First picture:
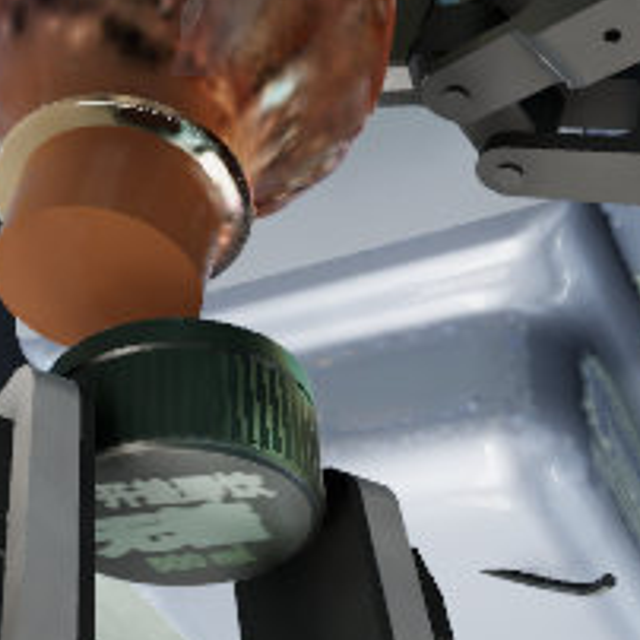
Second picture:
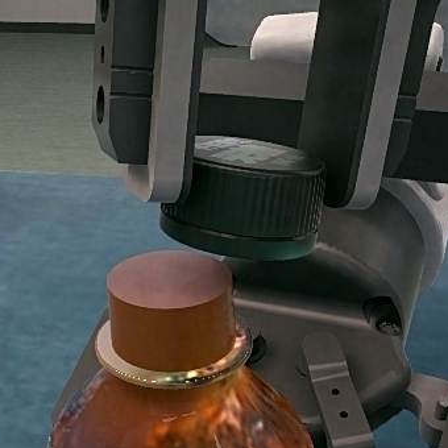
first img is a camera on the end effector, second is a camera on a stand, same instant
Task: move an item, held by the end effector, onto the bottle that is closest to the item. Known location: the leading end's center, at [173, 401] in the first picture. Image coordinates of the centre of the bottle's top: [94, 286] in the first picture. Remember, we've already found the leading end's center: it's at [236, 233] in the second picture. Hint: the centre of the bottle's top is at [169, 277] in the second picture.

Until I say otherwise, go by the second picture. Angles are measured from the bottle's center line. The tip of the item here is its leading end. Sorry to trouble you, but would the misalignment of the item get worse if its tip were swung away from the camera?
No
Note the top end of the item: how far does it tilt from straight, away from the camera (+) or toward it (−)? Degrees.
7°
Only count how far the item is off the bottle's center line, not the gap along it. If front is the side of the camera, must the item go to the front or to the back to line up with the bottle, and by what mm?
To the front, 2 mm.
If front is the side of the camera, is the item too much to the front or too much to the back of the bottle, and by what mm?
Too much to the back, 2 mm.
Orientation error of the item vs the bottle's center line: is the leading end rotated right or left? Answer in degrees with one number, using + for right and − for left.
-8
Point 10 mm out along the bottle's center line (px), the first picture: [77, 353]
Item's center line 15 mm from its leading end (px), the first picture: [178, 519]
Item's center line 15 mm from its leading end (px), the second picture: [248, 156]
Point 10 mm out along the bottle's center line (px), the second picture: [168, 230]
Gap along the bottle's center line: 8 mm
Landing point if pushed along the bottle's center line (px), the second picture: [236, 271]
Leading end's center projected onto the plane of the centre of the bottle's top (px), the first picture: [184, 345]
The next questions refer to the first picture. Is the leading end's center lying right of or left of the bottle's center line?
Right
